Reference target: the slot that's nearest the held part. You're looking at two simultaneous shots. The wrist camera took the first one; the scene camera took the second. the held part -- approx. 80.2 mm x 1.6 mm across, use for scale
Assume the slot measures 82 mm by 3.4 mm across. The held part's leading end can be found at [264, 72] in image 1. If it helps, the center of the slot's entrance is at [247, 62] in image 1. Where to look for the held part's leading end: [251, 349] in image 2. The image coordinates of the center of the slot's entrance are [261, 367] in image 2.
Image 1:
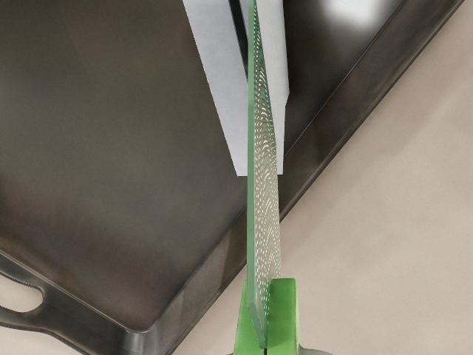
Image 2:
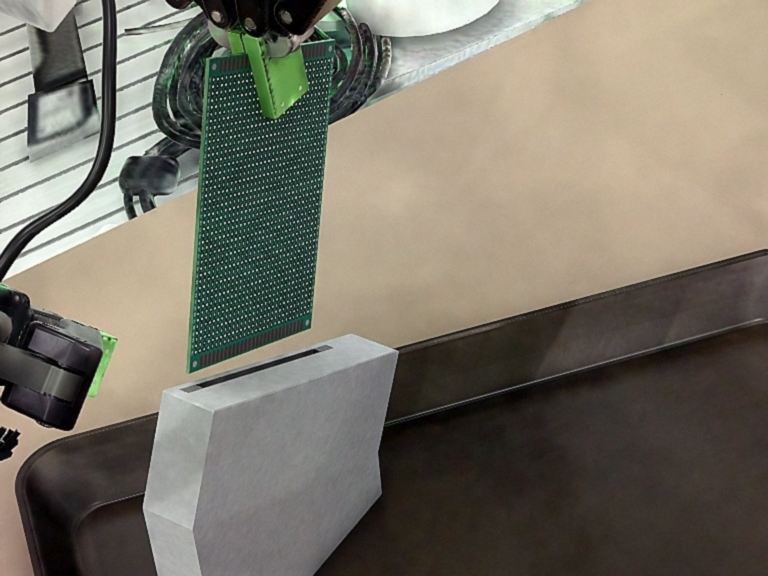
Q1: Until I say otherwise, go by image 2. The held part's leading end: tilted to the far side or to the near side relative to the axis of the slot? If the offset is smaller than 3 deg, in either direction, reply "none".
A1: none
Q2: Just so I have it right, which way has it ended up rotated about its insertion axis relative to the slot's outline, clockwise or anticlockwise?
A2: Clockwise
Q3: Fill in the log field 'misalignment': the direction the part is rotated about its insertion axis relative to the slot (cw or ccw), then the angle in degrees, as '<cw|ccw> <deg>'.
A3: cw 2
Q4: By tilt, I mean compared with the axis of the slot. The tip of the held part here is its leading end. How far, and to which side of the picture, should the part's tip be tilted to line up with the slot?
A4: 6° to the left
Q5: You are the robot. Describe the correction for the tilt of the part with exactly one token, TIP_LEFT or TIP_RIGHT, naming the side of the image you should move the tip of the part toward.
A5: TIP_LEFT
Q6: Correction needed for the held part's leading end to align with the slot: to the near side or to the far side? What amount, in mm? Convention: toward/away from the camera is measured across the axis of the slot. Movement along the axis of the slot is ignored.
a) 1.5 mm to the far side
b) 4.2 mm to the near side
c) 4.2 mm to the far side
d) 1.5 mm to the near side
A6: b
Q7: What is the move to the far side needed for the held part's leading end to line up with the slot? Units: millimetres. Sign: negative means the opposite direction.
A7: -4.2
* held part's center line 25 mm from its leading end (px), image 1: [265, 116]
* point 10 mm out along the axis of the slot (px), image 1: [246, 80]
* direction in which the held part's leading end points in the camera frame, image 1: [0.02, -0.76, 0.64]
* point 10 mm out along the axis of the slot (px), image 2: [265, 343]
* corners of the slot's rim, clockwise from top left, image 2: [196, 384], [314, 348], [320, 351], [203, 387]
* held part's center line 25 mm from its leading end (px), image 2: [255, 289]
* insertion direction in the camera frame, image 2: [-0.19, 0.94, 0.27]
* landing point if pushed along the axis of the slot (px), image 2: [249, 361]
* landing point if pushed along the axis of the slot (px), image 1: [264, 63]
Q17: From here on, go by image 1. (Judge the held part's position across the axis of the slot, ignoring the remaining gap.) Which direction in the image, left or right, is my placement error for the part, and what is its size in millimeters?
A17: Right, 6.7 mm
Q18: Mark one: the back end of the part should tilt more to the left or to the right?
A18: left
